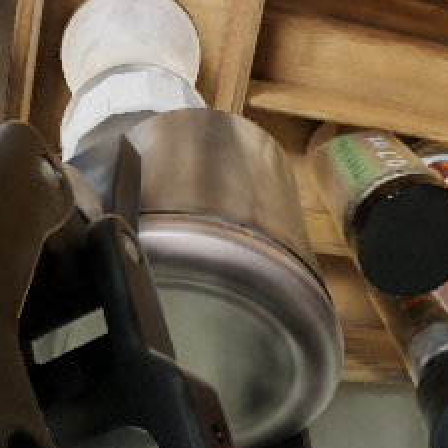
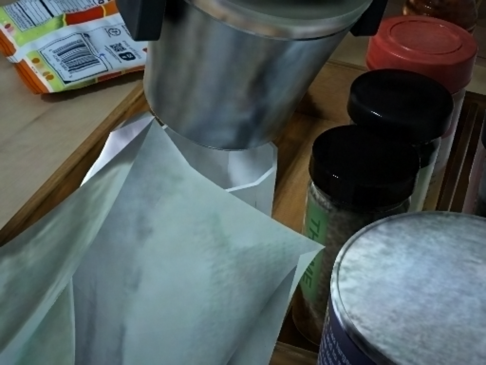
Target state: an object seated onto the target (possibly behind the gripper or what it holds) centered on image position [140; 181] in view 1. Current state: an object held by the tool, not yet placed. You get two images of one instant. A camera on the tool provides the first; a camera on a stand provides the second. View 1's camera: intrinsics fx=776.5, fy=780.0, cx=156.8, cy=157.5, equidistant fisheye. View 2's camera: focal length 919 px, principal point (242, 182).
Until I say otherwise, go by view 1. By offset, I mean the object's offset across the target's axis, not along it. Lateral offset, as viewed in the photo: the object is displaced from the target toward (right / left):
Right
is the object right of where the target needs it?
yes
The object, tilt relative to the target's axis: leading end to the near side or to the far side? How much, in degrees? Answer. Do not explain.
11° to the near side
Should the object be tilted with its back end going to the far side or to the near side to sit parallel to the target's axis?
near side
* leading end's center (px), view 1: (200, 190)
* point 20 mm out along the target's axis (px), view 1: (142, 212)
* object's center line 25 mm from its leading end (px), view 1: (192, 253)
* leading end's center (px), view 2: (217, 95)
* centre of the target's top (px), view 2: (211, 151)
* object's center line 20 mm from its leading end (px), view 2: (232, 49)
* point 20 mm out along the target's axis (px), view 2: (215, 97)
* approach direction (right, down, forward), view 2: [-0.07, 0.81, 0.59]
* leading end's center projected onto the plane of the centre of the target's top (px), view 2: (215, 126)
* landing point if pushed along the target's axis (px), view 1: (196, 174)
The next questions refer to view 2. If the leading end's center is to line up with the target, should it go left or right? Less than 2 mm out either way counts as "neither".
neither
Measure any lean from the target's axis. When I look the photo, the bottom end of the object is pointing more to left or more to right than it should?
left
